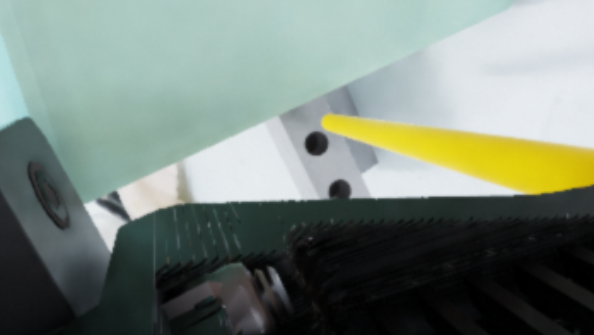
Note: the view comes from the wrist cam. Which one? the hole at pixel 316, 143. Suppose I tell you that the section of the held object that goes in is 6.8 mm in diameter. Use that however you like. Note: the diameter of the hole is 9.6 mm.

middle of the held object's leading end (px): (329, 122)
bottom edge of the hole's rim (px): (315, 156)
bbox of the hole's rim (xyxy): [304, 131, 328, 156]
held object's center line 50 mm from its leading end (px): (395, 136)
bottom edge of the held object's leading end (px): (328, 130)
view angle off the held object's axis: 22 deg
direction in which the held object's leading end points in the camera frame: [-0.51, -0.09, 0.86]
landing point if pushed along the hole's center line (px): (317, 121)
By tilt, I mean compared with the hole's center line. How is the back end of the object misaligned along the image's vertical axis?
Tilted down
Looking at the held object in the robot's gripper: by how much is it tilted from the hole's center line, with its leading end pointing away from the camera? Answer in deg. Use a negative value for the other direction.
-5
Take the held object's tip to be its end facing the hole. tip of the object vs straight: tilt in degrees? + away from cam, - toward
-5°
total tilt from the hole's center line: 6 deg
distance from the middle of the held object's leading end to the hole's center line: 0.0085 m
